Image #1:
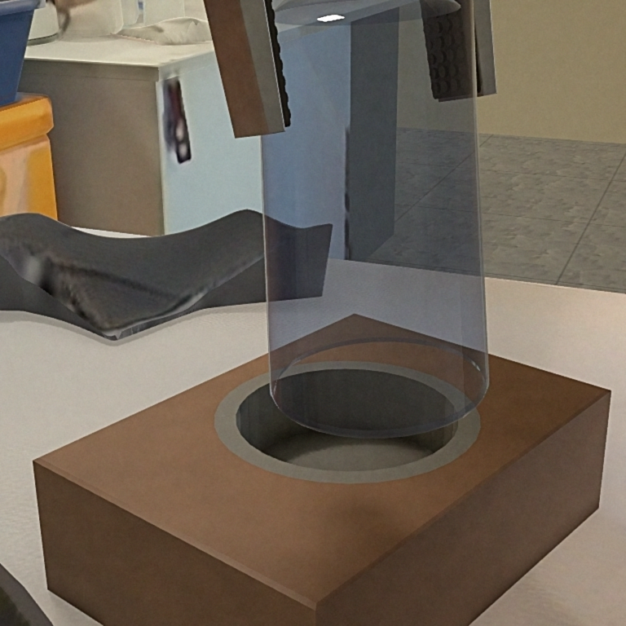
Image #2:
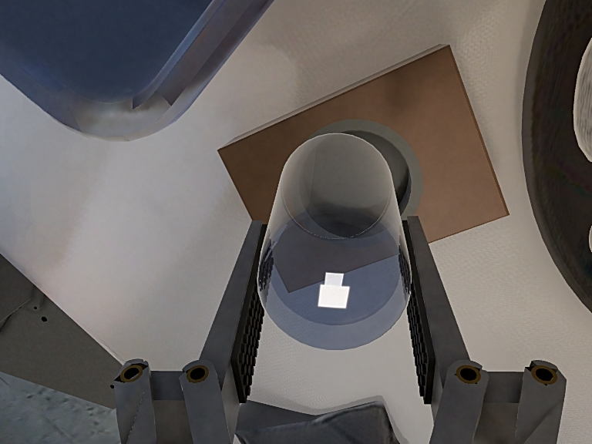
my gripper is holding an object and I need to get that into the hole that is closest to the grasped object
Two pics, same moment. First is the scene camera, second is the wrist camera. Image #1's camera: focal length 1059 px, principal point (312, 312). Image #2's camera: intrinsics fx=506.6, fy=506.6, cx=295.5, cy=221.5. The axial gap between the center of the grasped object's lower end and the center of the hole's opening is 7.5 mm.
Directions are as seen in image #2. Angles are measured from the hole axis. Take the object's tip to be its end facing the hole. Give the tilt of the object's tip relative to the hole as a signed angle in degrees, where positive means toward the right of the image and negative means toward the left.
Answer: -3°
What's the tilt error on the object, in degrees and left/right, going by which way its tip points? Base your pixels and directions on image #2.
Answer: 3° left
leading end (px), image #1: (378, 385)
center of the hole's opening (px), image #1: (346, 415)
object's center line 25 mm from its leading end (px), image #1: (375, 305)
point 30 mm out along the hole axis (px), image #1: (347, 318)
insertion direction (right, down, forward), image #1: [0.01, 0.93, 0.37]
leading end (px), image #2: (335, 188)
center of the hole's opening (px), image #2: (354, 186)
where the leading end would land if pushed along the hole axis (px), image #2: (336, 184)
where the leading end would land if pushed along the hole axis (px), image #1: (378, 408)
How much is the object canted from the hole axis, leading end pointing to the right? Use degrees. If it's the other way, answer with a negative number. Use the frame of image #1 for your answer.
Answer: 3
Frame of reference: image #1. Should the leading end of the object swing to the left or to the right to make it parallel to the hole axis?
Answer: left
